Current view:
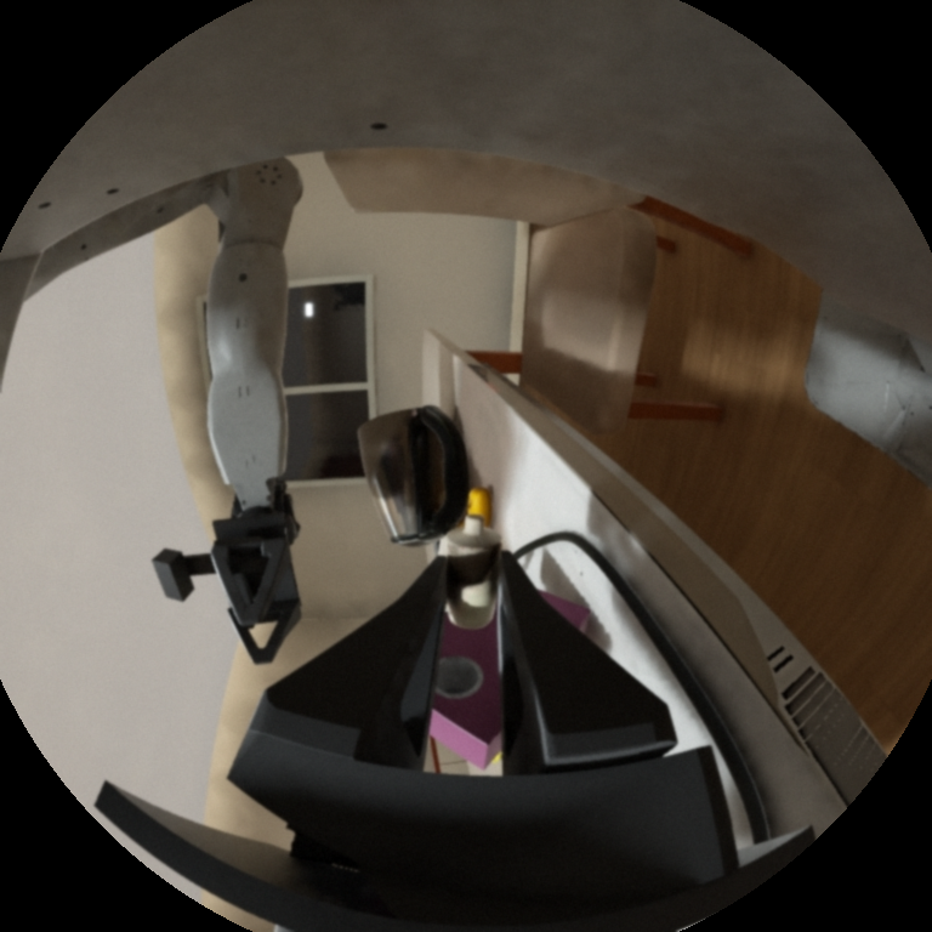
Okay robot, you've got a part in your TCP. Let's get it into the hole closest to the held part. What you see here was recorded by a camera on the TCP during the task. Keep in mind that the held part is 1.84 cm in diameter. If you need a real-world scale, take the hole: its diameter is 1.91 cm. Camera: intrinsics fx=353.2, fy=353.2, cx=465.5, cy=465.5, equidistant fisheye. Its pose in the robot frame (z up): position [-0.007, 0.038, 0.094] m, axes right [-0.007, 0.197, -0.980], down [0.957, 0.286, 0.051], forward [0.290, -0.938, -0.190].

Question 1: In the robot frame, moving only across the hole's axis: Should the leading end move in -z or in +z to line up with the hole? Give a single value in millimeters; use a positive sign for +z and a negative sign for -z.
5.4

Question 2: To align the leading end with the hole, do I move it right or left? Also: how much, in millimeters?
Left, 5.6 mm

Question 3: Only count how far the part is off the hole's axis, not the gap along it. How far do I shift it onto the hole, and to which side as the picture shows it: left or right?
5.6 mm to the left

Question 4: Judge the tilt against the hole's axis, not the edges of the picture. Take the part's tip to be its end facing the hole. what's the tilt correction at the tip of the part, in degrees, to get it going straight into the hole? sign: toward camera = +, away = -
-7°

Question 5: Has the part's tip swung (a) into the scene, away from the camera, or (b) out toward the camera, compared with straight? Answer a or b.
b

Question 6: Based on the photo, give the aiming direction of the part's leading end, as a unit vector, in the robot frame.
[1.00, 0.07, 0.04]

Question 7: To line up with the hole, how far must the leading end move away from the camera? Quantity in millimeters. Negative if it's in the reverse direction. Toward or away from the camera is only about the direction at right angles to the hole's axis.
0.4

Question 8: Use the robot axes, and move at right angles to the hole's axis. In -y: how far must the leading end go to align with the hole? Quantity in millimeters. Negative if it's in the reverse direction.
1.5

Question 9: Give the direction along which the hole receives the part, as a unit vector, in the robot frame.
[1.00, -0.04, 0.00]

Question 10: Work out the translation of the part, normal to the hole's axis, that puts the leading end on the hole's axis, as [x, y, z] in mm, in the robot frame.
[-0.1, -1.5, 5.4]

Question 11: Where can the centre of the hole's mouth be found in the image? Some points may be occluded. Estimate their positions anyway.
[455, 676]

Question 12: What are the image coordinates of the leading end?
[470, 616]

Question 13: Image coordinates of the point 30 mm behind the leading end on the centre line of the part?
[474, 541]

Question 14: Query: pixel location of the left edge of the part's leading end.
[448, 616]

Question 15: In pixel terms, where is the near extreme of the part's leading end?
[470, 630]

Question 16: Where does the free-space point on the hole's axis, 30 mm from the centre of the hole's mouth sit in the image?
[454, 629]

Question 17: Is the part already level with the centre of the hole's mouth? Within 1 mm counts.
No

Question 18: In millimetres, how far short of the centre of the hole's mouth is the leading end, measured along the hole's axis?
37.0 mm

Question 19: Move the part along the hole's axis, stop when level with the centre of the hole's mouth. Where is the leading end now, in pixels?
[468, 677]
